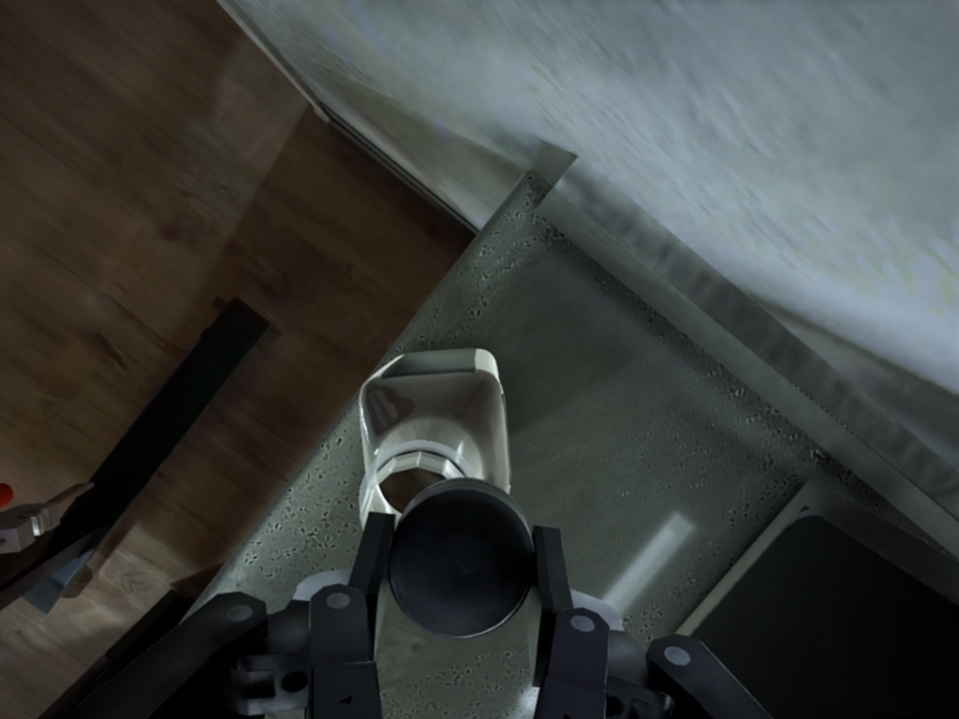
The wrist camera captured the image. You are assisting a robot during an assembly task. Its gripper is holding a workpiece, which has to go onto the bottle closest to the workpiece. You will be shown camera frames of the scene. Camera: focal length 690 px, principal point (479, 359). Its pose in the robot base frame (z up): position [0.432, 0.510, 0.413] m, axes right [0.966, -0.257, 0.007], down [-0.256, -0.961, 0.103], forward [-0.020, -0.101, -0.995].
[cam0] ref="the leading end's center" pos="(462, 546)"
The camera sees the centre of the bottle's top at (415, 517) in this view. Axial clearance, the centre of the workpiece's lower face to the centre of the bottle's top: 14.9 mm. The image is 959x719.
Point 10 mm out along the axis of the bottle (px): (412, 529)
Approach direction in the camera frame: [-0.01, -0.10, 0.99]
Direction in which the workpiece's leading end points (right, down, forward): [-0.02, -0.01, 1.00]
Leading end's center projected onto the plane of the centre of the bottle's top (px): (463, 528)
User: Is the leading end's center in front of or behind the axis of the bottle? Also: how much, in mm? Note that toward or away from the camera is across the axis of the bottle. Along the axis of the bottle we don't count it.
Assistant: Behind, 1.1 mm
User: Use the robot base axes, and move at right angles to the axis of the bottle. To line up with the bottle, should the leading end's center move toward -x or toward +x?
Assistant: -x
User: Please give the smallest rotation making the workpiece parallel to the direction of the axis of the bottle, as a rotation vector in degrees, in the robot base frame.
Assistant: [5, -2, 0]
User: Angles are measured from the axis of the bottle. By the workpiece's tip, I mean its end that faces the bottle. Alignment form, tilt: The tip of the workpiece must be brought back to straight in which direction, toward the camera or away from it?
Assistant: The tip must be brought back 5° toward the camera.
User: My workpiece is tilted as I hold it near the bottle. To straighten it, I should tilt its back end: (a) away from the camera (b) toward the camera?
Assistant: a
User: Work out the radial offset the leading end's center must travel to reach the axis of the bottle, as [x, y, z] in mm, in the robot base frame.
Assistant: [-12.8, 6.7, 0.0]
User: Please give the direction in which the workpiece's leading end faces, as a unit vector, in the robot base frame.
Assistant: [-0.04, -0.09, -1.00]
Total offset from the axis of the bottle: 14.4 mm
